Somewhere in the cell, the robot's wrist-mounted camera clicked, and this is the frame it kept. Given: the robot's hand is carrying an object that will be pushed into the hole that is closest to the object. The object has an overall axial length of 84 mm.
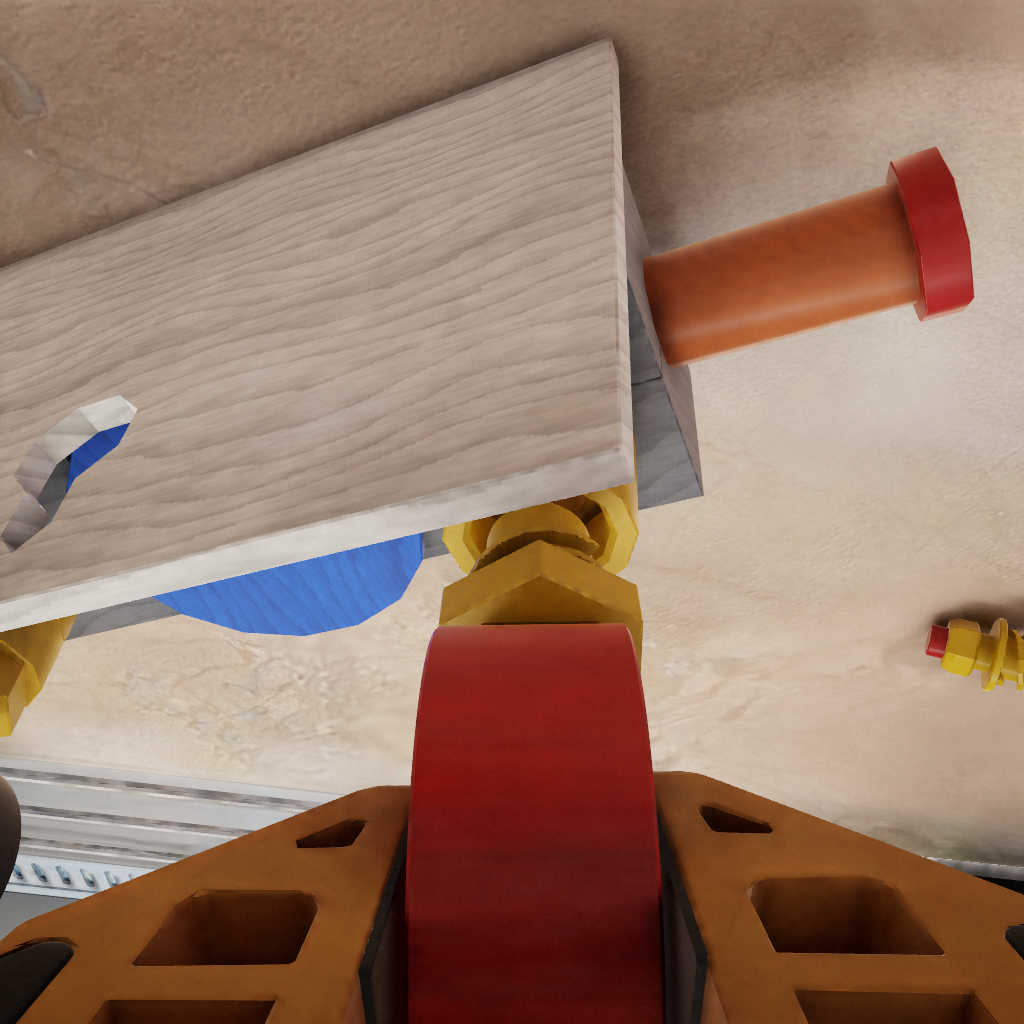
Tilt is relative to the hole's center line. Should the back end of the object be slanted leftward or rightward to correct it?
It should be slanted leftward.
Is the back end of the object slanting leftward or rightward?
It slants rightward.
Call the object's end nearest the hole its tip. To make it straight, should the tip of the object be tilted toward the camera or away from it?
The tip should be tilted 14° toward the camera.
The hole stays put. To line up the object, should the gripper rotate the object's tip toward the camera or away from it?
Rotate the tip 14° toward the camera.
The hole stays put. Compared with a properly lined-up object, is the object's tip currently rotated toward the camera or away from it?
The tip is rotated 14° away from the camera.
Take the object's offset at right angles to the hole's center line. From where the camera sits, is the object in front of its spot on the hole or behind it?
in front
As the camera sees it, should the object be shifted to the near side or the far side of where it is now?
the far side
